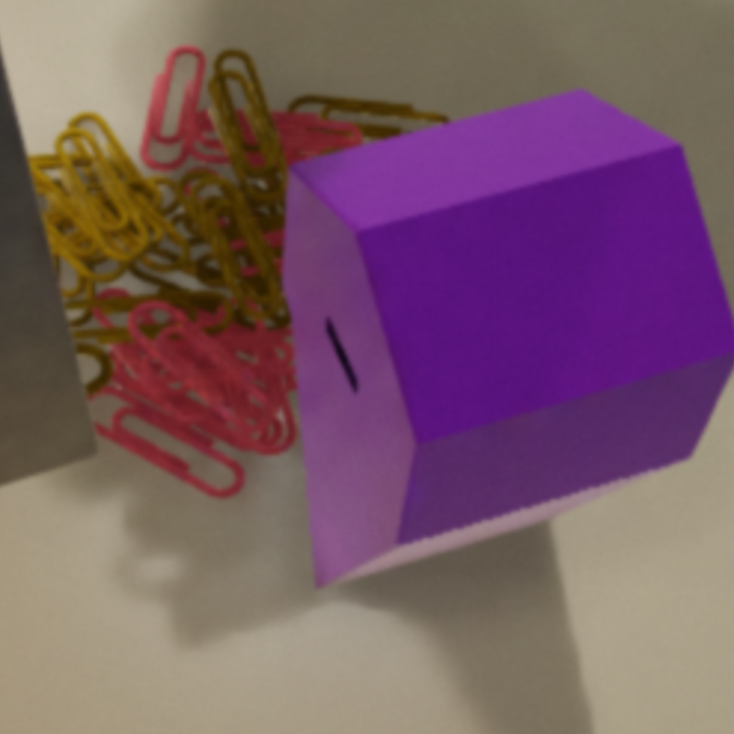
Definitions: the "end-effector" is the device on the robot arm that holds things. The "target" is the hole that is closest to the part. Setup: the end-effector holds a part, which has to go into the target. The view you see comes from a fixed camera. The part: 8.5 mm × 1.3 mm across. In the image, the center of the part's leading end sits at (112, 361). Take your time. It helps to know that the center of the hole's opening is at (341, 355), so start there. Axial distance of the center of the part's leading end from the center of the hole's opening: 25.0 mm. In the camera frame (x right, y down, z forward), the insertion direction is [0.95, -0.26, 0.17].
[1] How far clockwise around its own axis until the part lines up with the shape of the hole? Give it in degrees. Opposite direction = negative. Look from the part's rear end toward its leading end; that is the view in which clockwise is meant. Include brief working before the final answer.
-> Across its leading end, its midline runs from (105, 342) to (120, 380)
Matched to the hole, that would run from (105, 339) to (120, 383)
So it's rolled about 11° counterclockwise
Final answer: 11
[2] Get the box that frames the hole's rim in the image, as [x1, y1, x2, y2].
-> [325, 317, 358, 393]
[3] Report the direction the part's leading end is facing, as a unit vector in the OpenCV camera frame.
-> [0.95, -0.24, 0.18]
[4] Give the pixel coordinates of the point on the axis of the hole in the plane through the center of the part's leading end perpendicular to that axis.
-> (130, 414)
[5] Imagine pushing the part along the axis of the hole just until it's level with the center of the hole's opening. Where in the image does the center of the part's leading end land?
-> (321, 304)
